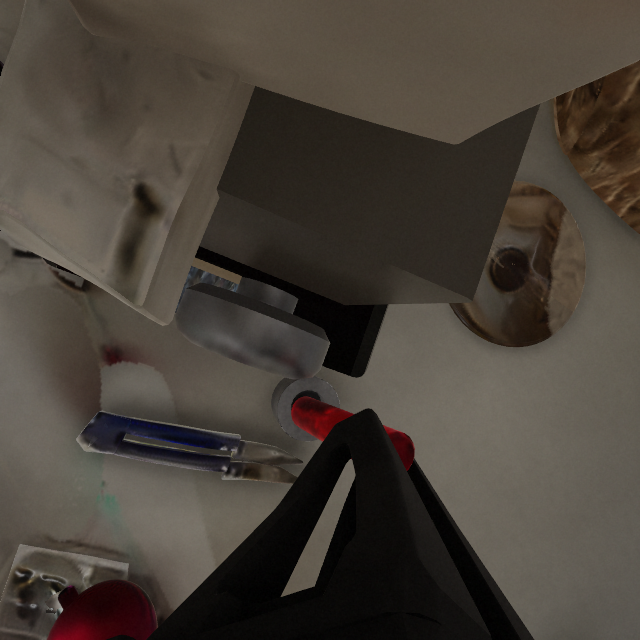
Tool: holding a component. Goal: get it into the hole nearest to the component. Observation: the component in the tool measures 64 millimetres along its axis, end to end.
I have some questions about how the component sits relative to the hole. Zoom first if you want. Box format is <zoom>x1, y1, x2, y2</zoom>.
<zoom>230, 320, 370, 460</zoom>
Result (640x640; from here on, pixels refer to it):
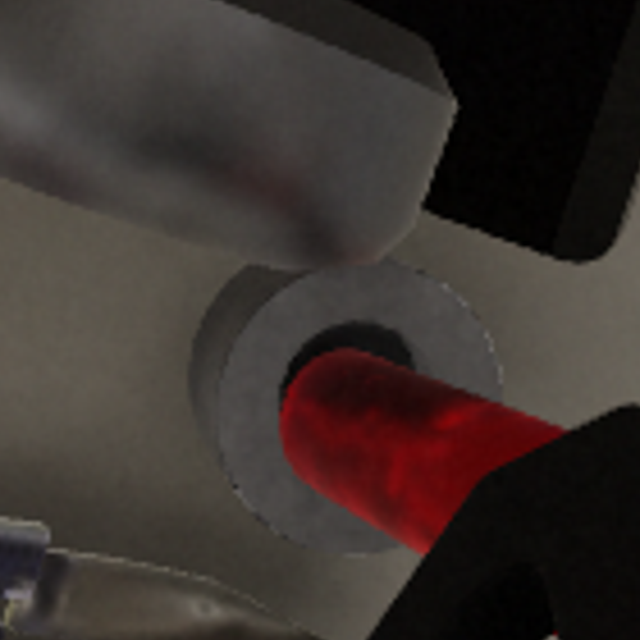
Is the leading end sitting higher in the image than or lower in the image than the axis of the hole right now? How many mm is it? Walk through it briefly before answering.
Leading end at (342, 422), hole at (361, 408)
Gap along the axis ≈ 29.9 mm
Pushed straight in, it lands at (285, 366)
Its miss has a component of 45.4 px up in the image
Scale that way ≈ 9.7 px/mm
Offset = 45.4 / 9.7 = 4.7 mm
So: Higher, 4.7 mm
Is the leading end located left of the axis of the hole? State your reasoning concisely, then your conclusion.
Leading end at (342, 422), hole at (361, 408)
Gap along the axis ≈ 29.9 mm
Pushed straight in, it lands at (285, 366)
Its miss has a component of 76.4 px left
Scale that way ≈ 9.54 px/mm
Offset = 76.4 / 9.54 = 8.0 mm
So: Yes
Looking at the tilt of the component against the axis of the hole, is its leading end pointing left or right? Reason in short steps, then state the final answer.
Leading end at (342, 422)
20 mm back along its center line: (436, 464)
If it were straight, that would be at (392, 470)
The difference has a component of 45.5 px right
At about 12.19 px/mm, that's 45.5 / 12.19 = 3.7 mm
Its back end leans asin(3.7 / 20) = 11° that way, so its leading end points left
So: Left
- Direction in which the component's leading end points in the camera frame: [-0.41, 0.02, 0.91]
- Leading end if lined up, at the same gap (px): (430, 470)
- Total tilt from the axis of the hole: 11 degrees
